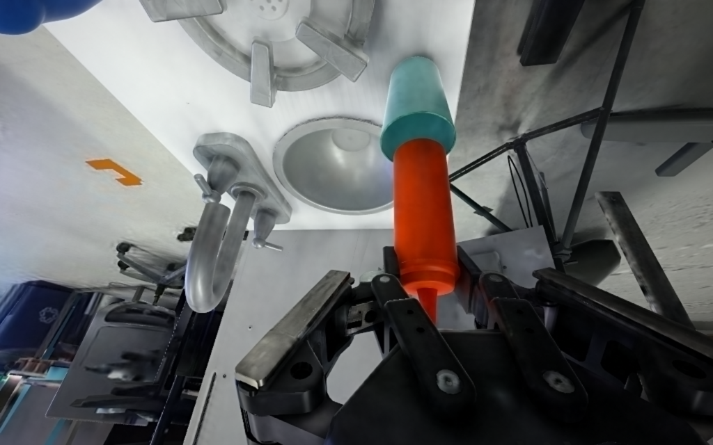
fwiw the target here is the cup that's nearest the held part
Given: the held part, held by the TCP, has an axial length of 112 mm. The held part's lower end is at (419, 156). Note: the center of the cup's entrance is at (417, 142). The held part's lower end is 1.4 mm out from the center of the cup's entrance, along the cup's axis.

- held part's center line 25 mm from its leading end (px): (420, 185)
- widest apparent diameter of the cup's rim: 73 px
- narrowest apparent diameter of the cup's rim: 53 px
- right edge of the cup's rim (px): (454, 138)
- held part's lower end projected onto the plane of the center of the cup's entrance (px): (419, 154)
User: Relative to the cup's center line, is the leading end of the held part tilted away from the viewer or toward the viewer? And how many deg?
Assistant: 0°
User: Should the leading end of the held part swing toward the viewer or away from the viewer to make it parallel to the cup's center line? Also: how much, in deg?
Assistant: 0°
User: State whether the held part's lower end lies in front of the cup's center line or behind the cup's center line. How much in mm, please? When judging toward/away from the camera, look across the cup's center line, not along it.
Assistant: 11 mm behind
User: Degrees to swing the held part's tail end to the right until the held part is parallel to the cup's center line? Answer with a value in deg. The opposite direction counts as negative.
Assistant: -1
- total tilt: 1°
